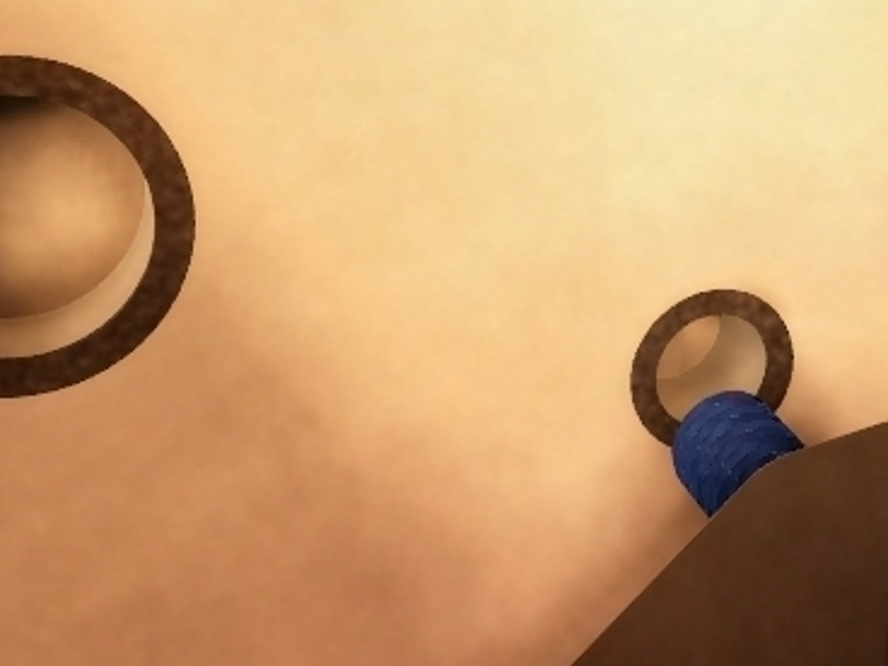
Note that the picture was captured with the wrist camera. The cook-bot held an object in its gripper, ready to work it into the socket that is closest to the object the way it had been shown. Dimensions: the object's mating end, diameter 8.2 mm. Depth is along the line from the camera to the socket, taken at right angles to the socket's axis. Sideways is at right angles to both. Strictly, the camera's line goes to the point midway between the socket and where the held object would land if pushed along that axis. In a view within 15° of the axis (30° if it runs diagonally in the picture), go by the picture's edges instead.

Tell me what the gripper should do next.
Shift the object 0.003 m right and 0.003 m to the near side. Then guide it straight in.
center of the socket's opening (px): [713, 372]
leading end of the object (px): [722, 441]
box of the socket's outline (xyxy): [656, 315, 770, 427]
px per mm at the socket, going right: 13.8
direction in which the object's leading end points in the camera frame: [-0.35, -0.29, 0.89]
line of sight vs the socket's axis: 31 degrees
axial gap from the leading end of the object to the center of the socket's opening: 0.002 m
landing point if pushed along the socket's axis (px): [711, 428]
